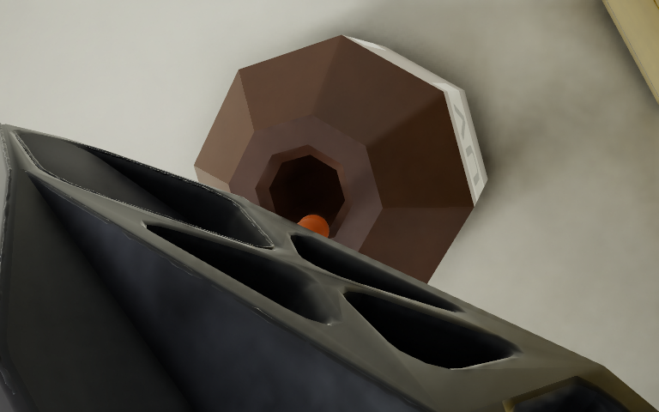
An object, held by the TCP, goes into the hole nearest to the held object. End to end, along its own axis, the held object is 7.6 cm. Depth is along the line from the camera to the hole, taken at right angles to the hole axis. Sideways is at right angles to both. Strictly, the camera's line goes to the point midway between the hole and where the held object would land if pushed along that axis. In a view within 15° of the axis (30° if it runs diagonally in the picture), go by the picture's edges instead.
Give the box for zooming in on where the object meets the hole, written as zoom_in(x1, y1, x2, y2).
zoom_in(160, 110, 430, 380)
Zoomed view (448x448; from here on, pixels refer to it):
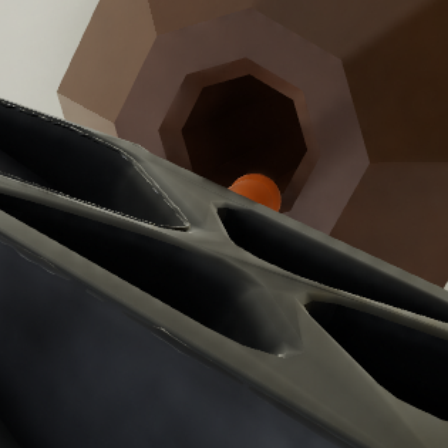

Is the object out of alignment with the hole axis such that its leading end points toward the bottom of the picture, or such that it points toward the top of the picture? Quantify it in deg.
0 deg

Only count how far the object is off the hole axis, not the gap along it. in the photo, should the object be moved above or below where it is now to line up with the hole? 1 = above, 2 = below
1

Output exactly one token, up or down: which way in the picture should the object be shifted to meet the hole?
up
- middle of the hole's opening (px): (238, 142)
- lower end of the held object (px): (262, 195)
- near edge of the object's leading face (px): (282, 183)
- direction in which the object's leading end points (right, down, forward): [0.28, -0.16, 0.95]

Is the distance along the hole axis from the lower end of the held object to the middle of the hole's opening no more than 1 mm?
yes
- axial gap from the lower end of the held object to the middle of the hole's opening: 0.6 mm
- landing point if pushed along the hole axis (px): (264, 193)
